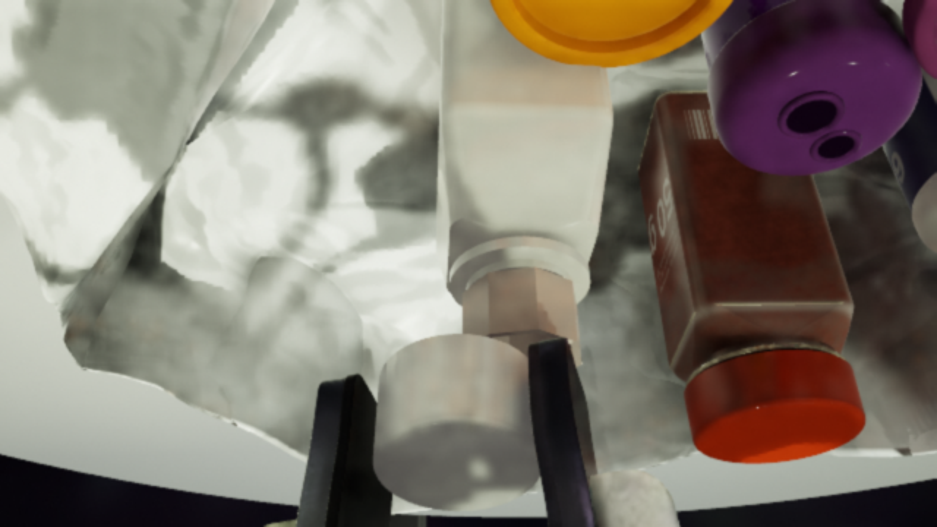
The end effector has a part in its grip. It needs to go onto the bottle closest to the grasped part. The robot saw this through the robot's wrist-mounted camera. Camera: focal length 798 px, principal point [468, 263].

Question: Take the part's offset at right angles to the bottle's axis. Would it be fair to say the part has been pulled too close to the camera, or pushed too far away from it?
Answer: pulled
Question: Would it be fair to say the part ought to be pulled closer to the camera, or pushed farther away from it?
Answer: pushed
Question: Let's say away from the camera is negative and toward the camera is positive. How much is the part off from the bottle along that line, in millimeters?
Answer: +8.0 mm
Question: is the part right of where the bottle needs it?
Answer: no
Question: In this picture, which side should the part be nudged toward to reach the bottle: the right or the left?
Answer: It should be nudged toward the right.
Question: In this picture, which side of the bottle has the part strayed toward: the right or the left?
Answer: It has strayed toward the left.
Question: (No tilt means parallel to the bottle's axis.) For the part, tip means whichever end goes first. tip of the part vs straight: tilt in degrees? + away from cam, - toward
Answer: +12°
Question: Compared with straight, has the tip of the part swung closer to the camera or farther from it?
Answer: farther
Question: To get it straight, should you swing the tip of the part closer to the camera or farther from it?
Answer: closer
